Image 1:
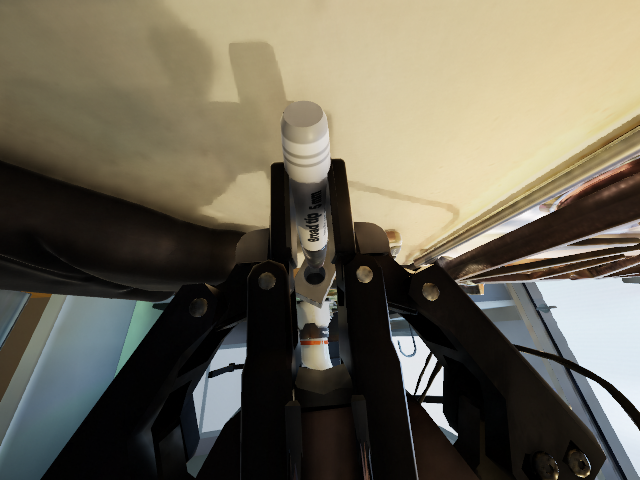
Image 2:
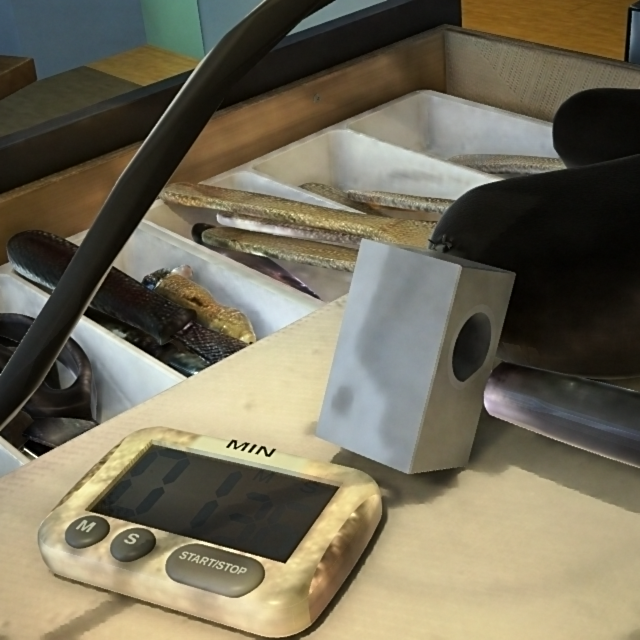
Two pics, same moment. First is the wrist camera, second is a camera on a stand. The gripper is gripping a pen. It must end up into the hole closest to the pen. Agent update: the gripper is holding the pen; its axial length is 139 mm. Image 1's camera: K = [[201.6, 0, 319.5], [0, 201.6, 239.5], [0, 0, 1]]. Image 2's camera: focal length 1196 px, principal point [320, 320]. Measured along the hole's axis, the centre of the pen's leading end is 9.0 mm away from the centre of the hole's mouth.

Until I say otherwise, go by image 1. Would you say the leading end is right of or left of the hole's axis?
Right
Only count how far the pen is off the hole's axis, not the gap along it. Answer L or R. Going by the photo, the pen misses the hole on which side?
R
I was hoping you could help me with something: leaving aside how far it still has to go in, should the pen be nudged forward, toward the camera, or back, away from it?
forward
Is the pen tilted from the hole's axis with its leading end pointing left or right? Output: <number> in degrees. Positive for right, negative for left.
1
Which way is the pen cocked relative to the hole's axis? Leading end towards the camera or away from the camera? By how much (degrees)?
Away, 2°
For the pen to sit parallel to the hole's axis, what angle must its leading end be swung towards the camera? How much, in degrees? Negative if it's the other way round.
2
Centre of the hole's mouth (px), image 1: [314, 273]
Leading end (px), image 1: [315, 261]
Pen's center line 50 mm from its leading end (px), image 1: [313, 239]
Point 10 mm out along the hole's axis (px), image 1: [314, 270]
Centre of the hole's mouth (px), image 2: [472, 347]
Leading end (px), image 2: [496, 387]
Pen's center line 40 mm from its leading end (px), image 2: [630, 426]
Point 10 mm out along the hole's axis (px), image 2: [502, 357]
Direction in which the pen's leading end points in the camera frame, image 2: [-0.78, -0.22, 0.59]
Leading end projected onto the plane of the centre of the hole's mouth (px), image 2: [469, 378]
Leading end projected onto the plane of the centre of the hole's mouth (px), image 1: [315, 264]
